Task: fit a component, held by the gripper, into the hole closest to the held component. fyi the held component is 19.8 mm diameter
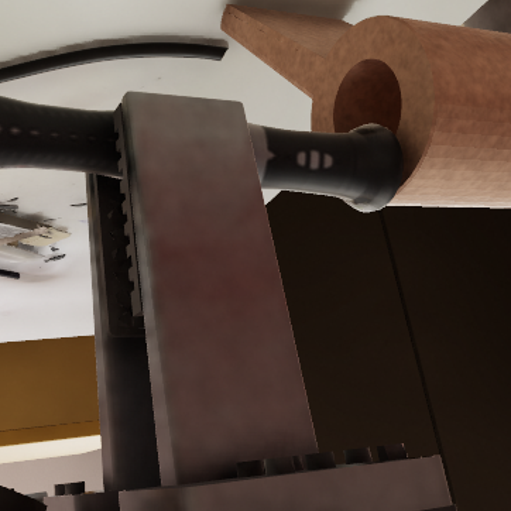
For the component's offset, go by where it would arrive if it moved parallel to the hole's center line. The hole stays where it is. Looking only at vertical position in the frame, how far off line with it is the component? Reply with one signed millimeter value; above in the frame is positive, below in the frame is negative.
-13.0 mm
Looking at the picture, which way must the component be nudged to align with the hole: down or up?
Up
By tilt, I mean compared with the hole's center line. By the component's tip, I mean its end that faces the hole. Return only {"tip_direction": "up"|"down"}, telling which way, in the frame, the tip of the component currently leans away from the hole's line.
{"tip_direction": "down"}
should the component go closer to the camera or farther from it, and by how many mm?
farther from the camera, 7.1 mm
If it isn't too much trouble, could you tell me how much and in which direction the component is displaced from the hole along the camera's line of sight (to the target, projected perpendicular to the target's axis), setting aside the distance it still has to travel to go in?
7.1 mm toward the camera
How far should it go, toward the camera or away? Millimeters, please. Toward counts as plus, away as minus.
-7.1 mm
